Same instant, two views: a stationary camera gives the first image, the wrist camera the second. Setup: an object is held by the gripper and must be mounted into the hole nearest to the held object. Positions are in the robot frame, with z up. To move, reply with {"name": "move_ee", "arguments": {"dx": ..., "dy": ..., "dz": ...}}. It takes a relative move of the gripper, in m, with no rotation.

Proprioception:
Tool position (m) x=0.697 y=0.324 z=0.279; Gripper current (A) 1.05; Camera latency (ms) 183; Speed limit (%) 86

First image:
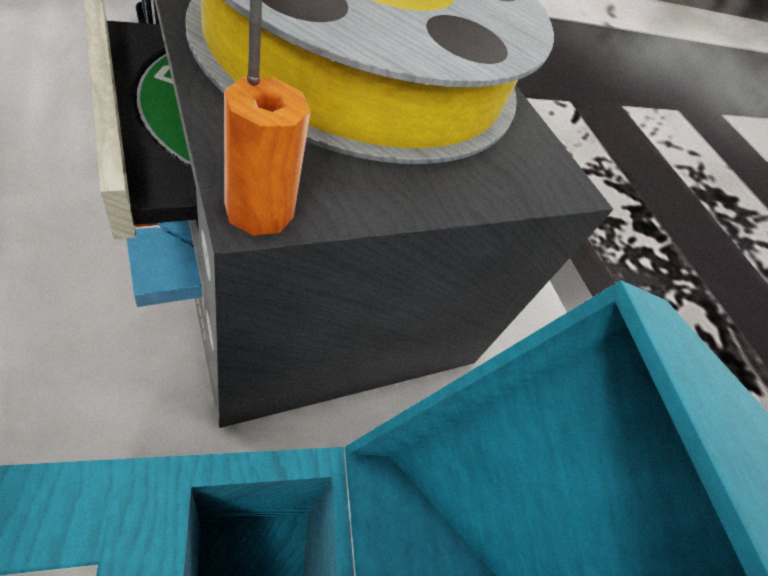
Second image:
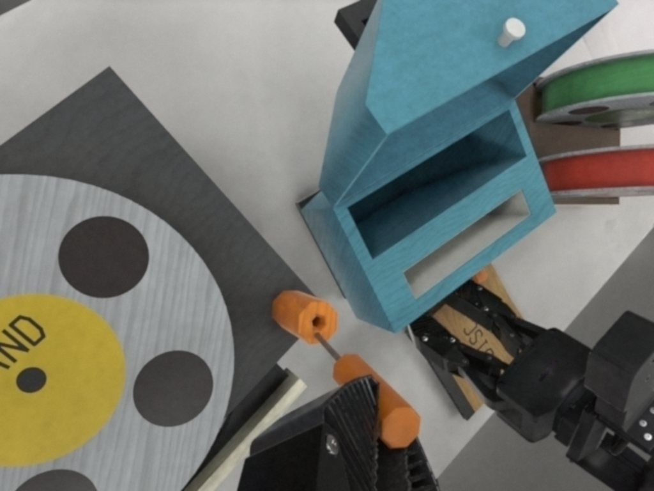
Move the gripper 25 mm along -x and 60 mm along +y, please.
{"name": "move_ee", "arguments": {"dx": -0.025, "dy": 0.060, "dz": 0.000}}

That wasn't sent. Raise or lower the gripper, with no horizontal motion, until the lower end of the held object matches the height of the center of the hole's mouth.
{"name": "move_ee", "arguments": {"dx": 0.000, "dy": 0.000, "dz": -0.001}}
